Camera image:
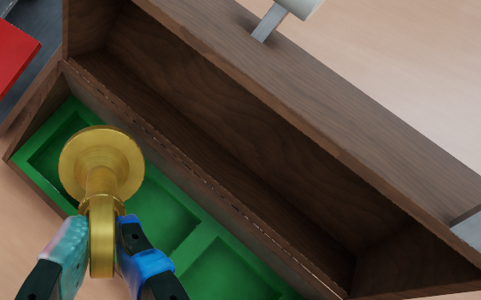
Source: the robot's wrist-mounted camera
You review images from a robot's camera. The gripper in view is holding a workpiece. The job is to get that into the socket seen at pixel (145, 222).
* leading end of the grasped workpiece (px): (101, 164)
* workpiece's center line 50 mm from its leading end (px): (101, 222)
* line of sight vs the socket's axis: 4 degrees
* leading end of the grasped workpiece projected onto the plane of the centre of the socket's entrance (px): (108, 180)
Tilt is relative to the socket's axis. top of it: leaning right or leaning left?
right
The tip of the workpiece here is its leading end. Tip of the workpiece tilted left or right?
Left
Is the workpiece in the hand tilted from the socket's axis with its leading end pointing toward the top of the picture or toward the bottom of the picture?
up
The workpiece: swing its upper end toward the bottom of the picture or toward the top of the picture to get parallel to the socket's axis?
up
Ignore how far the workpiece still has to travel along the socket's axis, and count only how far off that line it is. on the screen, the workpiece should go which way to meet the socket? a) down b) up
a
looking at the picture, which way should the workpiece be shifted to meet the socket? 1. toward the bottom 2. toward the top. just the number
1
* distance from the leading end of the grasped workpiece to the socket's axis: 32 mm
